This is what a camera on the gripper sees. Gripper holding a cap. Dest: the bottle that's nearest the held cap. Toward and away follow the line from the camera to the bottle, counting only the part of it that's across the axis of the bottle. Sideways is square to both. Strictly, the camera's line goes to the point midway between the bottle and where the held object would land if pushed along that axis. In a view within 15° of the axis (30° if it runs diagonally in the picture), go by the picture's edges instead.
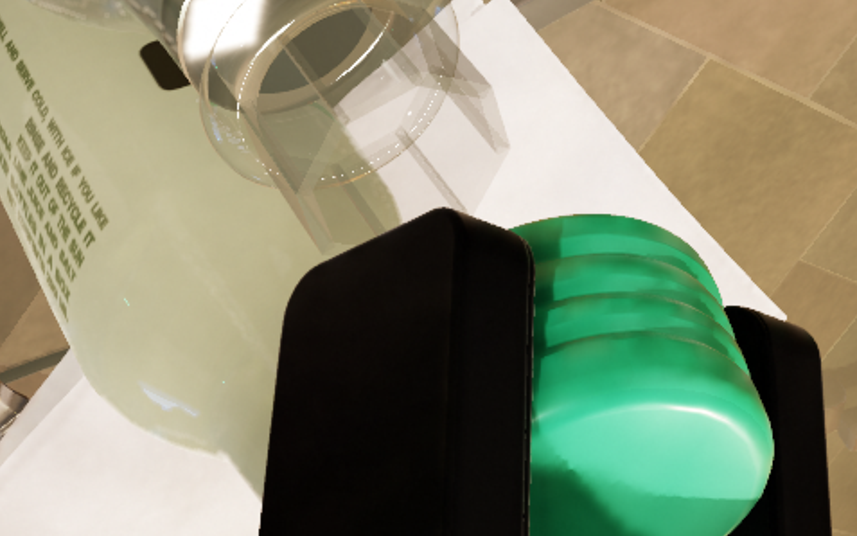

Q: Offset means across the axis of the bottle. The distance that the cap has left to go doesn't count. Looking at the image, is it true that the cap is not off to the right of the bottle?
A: No

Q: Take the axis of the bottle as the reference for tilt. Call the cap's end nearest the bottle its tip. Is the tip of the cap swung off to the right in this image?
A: Yes.

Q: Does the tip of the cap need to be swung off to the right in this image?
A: No.
